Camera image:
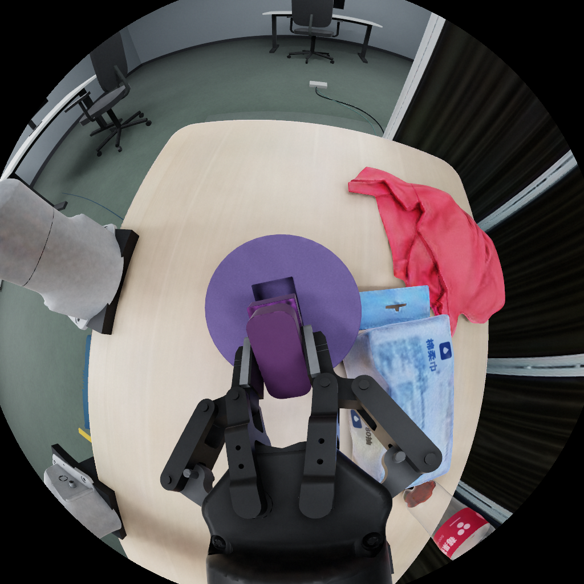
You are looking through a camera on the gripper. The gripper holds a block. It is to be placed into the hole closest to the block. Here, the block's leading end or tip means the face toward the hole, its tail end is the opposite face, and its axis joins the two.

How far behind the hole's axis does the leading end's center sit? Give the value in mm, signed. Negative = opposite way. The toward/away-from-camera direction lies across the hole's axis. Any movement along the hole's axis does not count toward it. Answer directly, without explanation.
+2.7

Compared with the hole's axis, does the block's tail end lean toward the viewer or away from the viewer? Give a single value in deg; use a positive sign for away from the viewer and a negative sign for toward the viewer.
0

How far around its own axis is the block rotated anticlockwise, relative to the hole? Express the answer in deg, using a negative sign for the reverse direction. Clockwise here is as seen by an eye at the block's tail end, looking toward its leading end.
+1

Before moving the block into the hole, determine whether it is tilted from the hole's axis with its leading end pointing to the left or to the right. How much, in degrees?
0°
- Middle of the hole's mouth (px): (280, 318)
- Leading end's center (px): (283, 338)
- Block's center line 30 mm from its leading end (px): (280, 358)
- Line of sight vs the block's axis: 25°

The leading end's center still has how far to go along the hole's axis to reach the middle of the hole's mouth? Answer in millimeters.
Can't tell exactly at this size: roughly 26 to 46 mm. A closer look would settle it.
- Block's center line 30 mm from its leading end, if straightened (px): (280, 358)
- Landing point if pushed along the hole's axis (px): (286, 322)
